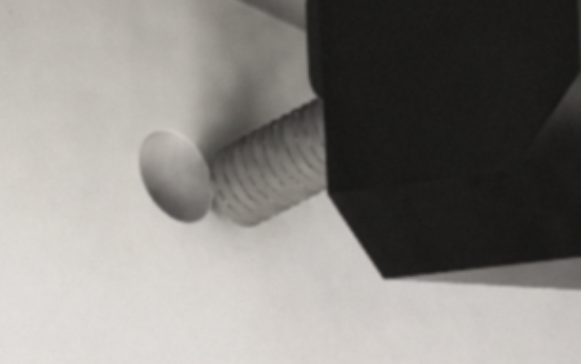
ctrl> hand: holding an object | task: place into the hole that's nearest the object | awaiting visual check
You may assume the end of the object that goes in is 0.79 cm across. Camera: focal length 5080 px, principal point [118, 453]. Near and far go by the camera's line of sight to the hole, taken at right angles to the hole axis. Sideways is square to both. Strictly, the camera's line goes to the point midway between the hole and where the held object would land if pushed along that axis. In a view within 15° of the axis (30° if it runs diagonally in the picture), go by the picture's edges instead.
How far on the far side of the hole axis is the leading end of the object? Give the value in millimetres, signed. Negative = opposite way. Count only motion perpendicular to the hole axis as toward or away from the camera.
4
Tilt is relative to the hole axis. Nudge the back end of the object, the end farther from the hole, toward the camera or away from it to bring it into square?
Toward the camera
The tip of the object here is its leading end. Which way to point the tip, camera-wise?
Away from the camera.
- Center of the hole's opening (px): [177, 175]
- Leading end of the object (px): [237, 187]
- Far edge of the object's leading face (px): [259, 175]
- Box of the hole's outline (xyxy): [140, 130, 212, 221]
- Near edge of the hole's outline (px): [148, 190]
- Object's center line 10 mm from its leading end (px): [314, 147]
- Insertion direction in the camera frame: [-0.66, 0.33, 0.67]
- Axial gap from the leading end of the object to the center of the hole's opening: 2 mm
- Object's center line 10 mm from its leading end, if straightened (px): [310, 147]
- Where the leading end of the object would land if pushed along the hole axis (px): [219, 197]
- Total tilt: 3°
